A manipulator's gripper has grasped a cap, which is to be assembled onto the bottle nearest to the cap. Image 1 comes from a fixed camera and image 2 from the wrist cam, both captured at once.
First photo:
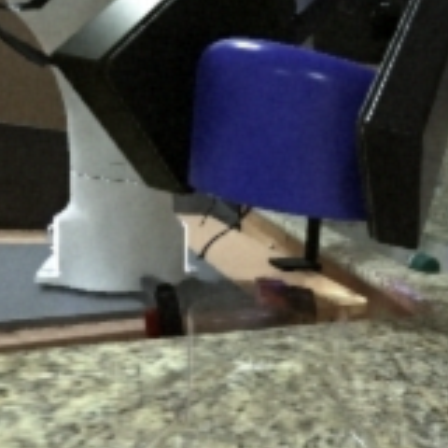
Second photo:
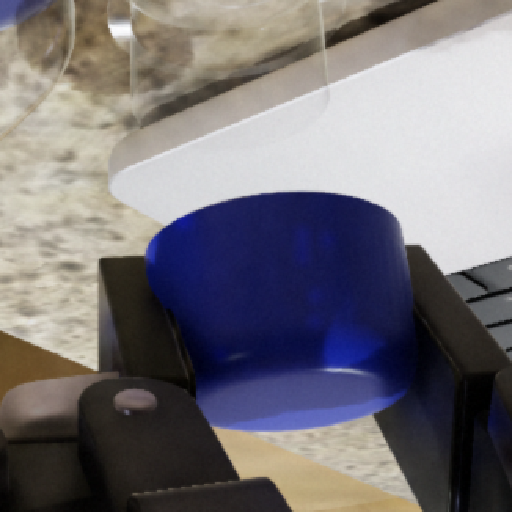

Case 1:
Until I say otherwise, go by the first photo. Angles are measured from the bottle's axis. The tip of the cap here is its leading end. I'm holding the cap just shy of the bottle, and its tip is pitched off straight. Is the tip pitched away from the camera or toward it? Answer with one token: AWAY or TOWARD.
AWAY
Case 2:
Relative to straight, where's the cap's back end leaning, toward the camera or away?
It's leaning toward the camera.
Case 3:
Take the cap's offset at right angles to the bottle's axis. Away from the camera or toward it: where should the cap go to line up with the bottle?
Away from it
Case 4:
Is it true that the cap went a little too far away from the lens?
No
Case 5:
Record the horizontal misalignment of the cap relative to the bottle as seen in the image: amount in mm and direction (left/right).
4 mm right
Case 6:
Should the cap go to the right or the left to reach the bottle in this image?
The left
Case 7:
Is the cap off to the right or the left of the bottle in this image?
The right
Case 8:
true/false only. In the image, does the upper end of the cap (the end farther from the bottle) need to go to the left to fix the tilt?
true
